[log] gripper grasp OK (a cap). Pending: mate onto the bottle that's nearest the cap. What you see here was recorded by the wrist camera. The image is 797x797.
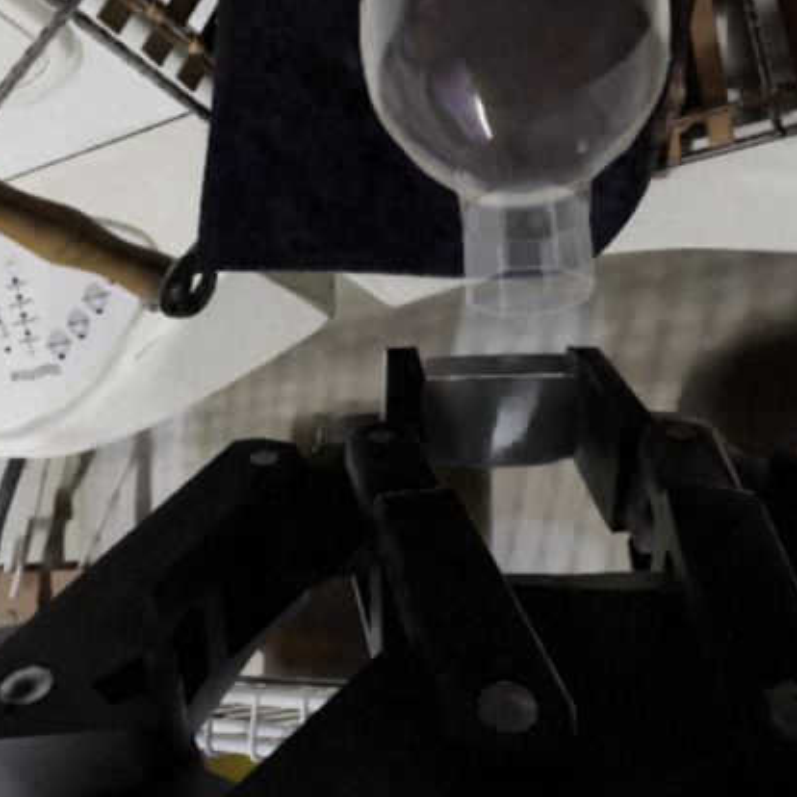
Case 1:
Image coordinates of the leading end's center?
[498, 355]

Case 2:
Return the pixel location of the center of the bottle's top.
[528, 293]

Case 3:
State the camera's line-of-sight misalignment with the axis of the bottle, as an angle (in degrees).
67°

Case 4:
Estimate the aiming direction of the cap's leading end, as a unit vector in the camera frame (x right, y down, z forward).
[-0.02, -1.00, 0.09]

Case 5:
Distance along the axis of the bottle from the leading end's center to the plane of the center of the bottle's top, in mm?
10.7 mm

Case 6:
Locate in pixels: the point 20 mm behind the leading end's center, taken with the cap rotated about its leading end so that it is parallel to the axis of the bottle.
[503, 454]

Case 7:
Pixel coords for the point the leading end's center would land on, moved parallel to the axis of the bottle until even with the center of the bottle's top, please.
[496, 307]

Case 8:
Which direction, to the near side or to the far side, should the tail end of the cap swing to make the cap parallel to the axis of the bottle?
near side

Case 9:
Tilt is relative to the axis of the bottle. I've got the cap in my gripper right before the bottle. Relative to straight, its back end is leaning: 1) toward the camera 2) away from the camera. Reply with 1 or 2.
2

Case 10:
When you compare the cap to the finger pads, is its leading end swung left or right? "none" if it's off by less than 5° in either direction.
none

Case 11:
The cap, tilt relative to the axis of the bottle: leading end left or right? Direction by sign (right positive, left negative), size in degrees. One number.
1

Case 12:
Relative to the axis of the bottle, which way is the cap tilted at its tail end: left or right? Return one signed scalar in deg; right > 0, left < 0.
-1

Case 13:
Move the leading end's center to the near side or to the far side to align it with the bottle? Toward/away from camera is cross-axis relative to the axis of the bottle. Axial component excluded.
near side

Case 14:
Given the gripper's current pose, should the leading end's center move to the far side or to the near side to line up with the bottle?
near side

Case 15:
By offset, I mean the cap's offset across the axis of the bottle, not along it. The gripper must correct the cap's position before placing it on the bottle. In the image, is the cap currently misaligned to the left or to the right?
To the left

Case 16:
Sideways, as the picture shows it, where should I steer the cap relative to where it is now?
Further right
